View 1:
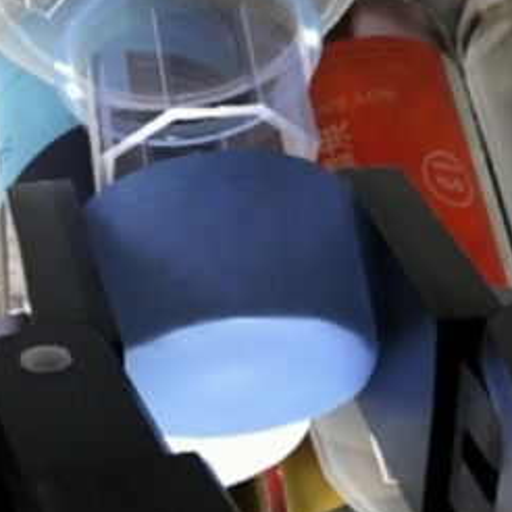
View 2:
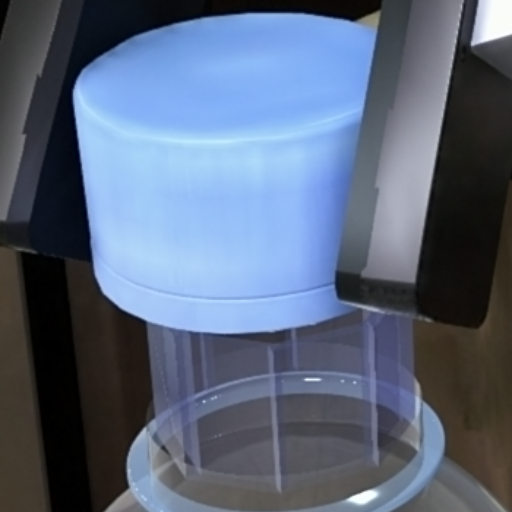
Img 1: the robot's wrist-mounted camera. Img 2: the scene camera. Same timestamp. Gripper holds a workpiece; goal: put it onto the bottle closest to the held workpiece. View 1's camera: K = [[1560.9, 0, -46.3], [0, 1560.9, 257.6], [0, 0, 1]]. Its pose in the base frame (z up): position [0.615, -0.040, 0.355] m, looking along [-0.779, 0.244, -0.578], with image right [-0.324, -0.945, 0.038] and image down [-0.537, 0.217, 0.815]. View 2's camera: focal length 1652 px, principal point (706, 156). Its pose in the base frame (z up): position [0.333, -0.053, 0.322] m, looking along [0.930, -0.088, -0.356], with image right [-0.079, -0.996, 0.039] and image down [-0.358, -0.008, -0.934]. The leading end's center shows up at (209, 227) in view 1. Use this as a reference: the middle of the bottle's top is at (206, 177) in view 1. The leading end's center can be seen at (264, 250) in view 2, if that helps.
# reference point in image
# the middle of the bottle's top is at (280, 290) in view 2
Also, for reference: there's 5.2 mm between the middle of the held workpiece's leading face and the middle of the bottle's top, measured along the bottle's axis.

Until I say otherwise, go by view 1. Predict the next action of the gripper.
Swing the workpiece's back end 4.8° towards the camera, pivoting on its leading end. Shift the workpiece 2.1 mm towards the camera. Then slide it straight on.
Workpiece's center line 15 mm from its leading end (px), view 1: (228, 352)
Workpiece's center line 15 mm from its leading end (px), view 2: (250, 103)
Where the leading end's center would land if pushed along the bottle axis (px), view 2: (268, 299)
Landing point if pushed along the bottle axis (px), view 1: (202, 189)
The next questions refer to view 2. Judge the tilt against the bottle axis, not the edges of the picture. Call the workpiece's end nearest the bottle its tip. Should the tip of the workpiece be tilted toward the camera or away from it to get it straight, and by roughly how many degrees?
Toward the camera, 4.5°
